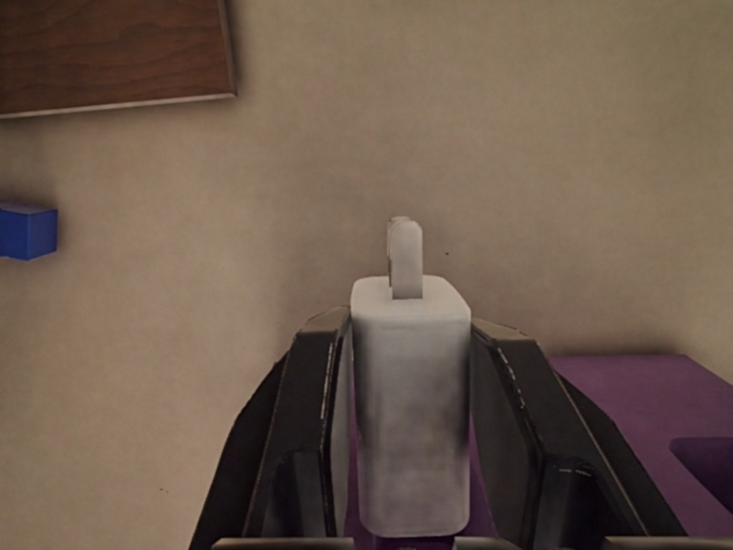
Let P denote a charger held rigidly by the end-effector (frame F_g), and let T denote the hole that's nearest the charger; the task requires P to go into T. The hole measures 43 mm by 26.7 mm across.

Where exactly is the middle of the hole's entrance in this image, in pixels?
[427, 494]
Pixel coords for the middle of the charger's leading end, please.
[408, 477]
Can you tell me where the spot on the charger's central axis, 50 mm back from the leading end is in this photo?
[403, 269]
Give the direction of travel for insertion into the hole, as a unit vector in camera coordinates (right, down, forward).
[0.02, 0.97, 0.25]
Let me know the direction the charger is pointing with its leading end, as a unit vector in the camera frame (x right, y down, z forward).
[0.03, 0.98, 0.18]
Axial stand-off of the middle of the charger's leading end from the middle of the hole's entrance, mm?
4.6 mm
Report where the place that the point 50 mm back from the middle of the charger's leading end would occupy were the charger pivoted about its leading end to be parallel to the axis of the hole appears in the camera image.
[408, 272]
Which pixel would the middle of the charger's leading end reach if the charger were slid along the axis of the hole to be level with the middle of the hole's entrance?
[408, 494]
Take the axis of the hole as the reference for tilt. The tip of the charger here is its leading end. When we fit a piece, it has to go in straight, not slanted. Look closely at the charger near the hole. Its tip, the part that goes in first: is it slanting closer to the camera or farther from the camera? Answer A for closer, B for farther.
A
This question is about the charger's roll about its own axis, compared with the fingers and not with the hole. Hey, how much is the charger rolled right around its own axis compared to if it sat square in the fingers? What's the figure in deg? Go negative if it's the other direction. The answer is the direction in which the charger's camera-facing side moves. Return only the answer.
2
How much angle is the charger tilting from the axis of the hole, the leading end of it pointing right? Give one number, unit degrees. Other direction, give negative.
1
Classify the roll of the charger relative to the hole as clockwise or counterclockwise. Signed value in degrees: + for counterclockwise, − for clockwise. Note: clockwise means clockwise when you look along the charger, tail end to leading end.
1
